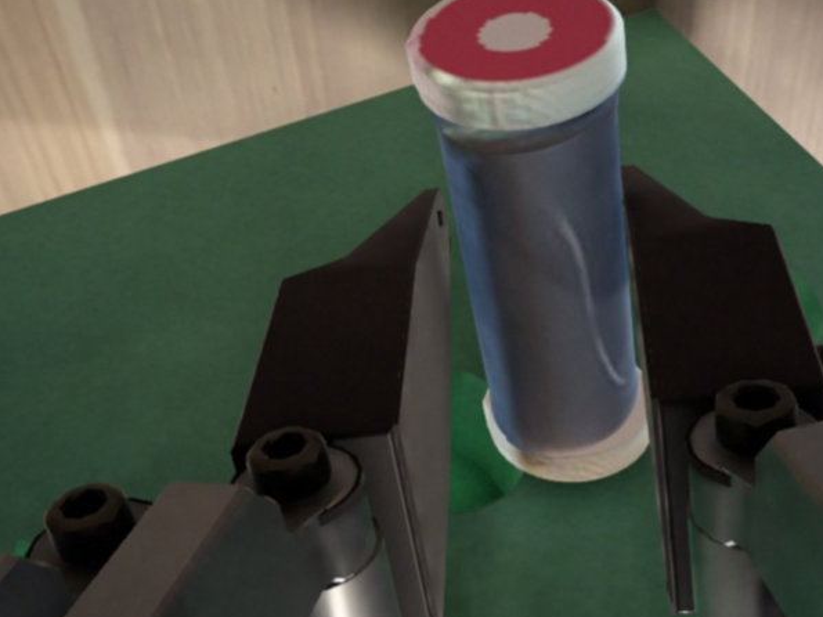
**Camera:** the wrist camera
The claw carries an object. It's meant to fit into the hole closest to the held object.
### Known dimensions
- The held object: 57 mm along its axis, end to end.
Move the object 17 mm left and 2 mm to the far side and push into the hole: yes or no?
No. Swing the object's tail end 11° right and 5° to the near side, pivoting on its leading end. Then make that move, and push it straight in.

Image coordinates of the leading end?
(571, 424)

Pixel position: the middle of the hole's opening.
(439, 438)

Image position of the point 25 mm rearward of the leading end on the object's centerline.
(555, 273)

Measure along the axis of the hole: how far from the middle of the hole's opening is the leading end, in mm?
10 mm

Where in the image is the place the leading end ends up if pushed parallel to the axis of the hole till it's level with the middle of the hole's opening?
(562, 469)

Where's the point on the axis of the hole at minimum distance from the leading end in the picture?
(442, 393)

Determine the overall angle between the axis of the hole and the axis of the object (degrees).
12
